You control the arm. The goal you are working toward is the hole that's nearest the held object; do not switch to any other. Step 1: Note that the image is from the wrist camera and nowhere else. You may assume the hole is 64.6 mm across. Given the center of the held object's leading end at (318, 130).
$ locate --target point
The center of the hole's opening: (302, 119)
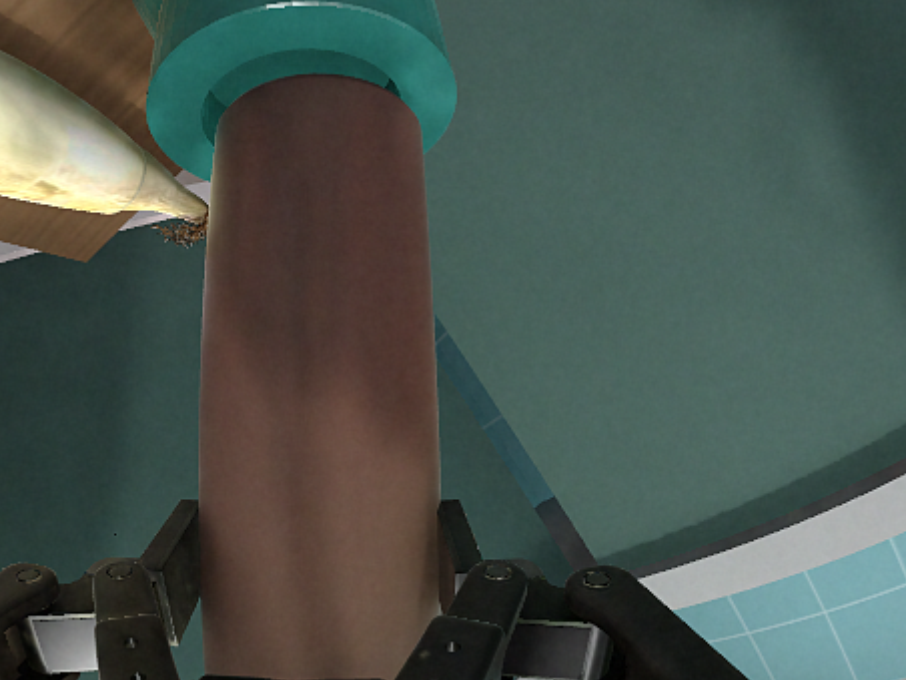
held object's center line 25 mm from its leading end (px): (318, 202)
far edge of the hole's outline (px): (306, 172)
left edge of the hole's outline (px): (202, 128)
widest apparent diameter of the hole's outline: 203 px
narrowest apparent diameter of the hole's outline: 123 px
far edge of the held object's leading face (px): (321, 175)
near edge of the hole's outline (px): (296, 49)
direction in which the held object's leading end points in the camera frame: [-0.02, -0.97, 0.26]
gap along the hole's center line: 5.8 mm
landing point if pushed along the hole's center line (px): (317, 116)
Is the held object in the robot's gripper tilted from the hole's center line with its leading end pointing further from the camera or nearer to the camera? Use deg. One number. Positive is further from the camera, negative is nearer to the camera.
-5
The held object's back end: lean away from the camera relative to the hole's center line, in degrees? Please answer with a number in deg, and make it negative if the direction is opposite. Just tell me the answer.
5
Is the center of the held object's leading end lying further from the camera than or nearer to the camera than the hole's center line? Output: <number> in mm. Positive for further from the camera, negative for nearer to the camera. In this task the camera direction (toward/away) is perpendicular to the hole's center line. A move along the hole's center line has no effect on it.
-0.9
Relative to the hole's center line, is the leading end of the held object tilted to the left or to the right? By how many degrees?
4° right
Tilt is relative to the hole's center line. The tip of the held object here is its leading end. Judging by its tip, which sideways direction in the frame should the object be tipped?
Left
